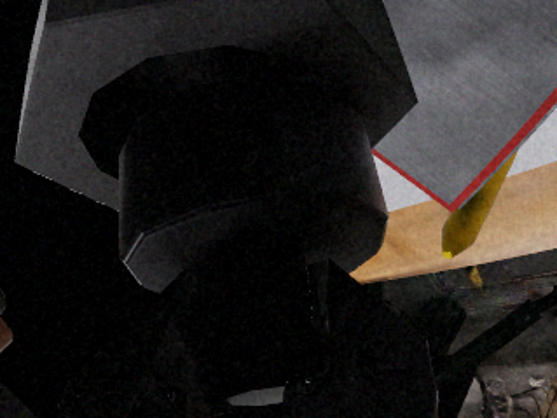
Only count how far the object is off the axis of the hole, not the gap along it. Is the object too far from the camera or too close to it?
Too far from the camera, by 3.7 mm.
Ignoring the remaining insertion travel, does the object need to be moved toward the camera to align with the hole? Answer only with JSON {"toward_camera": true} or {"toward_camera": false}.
{"toward_camera": true}
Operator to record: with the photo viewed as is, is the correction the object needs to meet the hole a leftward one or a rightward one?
Leftward
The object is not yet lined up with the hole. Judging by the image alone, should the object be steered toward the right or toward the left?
Toward the left
